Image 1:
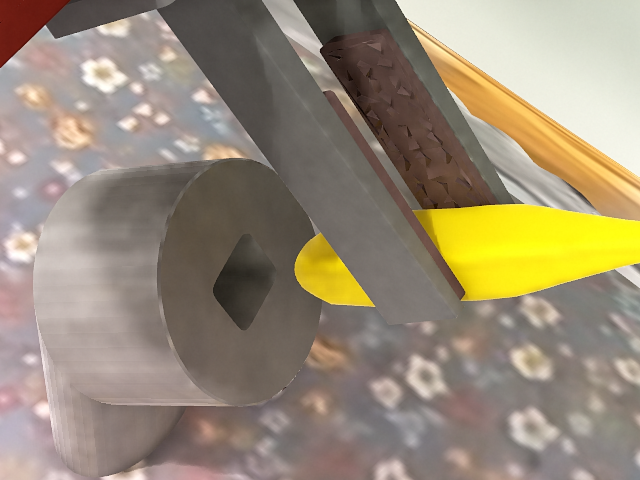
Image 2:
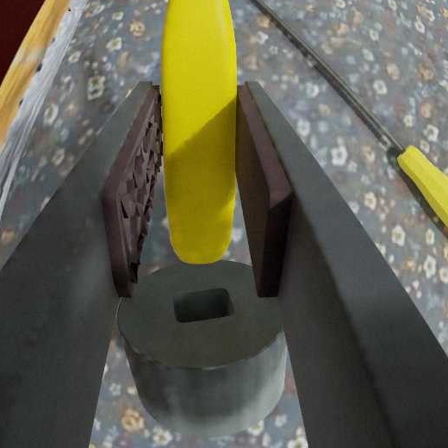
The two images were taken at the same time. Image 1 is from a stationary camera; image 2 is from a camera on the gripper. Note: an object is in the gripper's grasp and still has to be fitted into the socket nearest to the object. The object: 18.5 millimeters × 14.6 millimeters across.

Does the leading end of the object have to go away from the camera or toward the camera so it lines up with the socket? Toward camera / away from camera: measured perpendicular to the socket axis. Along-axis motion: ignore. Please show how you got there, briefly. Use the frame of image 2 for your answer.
Image 2: leading end at (200, 253), socket at (202, 304)
Image 1: leading end at (313, 264), socket at (245, 281)
Let g be the gap along the axis, d the offset away from image 2's camera, and s the offset to the right in image 2
s ≈ 0.8 mm
In image 2 it looks 15.4 mm out along the axis: 0.76 g + 0.65 d = 15.4
In image 1 it looks -3.4 mm across the axis (down is positive): 0.75 d + 0.67 s = -3.4
Solving: g = 24.8 mm, d = -5.2 mm
Answer: away

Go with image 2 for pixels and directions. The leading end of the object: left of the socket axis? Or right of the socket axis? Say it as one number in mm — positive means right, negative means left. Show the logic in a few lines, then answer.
Leading end at (200, 253), socket at (202, 304)
Gap along the axis ≈ 24.6 mm
Pushed straight in, it lands at (206, 314)
Its miss has a component of 2.5 px right
Scale that way ≈ 3.01 px/mm
Offset = 2.5 / 3.01 = 0.8 mm
Answer: +0.8

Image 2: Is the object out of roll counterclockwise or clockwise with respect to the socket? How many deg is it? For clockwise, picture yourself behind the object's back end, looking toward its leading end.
clockwise, 6 degrees

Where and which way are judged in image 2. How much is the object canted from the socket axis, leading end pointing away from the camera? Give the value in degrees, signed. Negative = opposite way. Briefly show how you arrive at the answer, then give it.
If it were straight, the object would be seen about 57° from end-on
It's seen about 53° from end-on
Its back end leans 57 - 53 = 4° toward the camera, so its leading end points away from the camera
Answer: +4

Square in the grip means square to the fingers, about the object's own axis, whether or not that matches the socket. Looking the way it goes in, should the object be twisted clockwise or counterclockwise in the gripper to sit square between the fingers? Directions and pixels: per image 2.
It should be twisted clockwise in the gripper.

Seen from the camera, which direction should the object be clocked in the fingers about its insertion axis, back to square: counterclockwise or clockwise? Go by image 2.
clockwise

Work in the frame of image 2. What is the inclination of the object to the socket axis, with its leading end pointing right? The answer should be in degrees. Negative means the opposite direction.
-3

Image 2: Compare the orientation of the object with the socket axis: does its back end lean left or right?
right
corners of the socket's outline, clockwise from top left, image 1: (245, 228), (279, 272), (244, 335), (209, 291)
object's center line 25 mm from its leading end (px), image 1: (394, 258)
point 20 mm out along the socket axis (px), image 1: (310, 279)
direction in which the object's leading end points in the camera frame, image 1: [-0.71, 0.05, 0.71]
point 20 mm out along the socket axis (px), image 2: (197, 257)
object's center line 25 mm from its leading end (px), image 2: (199, 178)
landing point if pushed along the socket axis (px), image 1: (233, 267)
